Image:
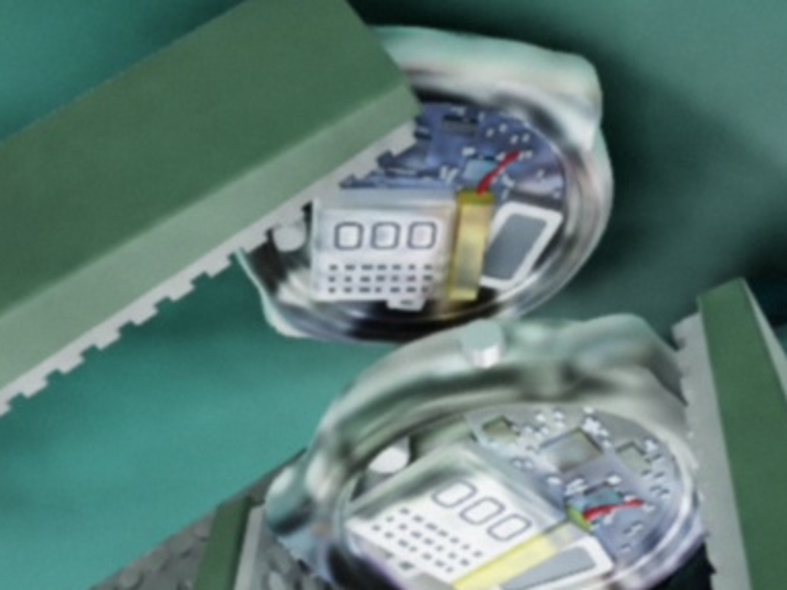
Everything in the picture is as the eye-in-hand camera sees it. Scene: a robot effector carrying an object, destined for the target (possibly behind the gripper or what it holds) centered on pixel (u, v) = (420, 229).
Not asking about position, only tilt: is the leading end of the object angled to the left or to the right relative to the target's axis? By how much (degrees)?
Right, 1°
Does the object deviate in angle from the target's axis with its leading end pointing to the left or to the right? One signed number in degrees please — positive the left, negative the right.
-1
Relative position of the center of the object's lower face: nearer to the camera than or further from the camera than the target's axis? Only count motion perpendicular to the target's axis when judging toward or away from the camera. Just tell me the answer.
Further
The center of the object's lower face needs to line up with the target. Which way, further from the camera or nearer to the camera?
Nearer
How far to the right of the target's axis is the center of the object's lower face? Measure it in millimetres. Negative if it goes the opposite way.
6.3
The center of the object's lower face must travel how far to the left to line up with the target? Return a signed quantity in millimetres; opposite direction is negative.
6.3
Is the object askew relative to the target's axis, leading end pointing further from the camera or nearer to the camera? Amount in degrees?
Further, 4°
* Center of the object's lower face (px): (508, 452)
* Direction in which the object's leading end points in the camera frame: [-0.07, -0.77, 0.63]
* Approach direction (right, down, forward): [-0.10, -0.81, 0.58]
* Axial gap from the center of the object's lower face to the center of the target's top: 28.4 mm
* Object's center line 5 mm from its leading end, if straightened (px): (514, 490)
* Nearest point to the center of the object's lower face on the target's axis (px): (444, 425)
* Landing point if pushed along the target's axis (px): (478, 259)
